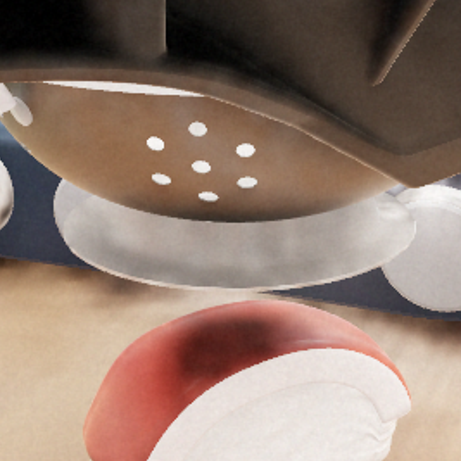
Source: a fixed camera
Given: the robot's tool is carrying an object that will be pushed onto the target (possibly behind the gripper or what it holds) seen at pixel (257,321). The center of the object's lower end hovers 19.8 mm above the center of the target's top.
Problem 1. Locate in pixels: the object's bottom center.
[241, 225]
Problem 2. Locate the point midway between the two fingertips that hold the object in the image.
[424, 157]
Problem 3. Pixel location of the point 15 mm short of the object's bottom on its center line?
[240, 143]
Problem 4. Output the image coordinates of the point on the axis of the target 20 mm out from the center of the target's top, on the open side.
[256, 218]
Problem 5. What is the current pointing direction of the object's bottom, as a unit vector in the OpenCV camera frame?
[-0.02, 0.94, 0.35]
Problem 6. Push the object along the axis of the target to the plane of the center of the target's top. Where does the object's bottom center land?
[242, 329]
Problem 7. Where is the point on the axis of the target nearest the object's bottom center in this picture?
[256, 219]
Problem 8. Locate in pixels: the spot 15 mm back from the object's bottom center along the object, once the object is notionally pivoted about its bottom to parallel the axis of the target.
[240, 143]
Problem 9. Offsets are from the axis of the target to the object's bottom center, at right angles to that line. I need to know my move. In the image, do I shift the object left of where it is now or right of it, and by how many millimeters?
Right of it, 3 mm
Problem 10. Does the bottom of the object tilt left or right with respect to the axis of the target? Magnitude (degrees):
0°
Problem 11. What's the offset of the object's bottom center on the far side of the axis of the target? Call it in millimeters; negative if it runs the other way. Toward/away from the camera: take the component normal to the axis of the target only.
-3
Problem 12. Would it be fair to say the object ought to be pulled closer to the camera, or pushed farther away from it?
pushed
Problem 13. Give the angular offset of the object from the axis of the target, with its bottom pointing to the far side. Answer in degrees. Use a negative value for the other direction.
0
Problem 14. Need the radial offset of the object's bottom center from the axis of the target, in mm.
4
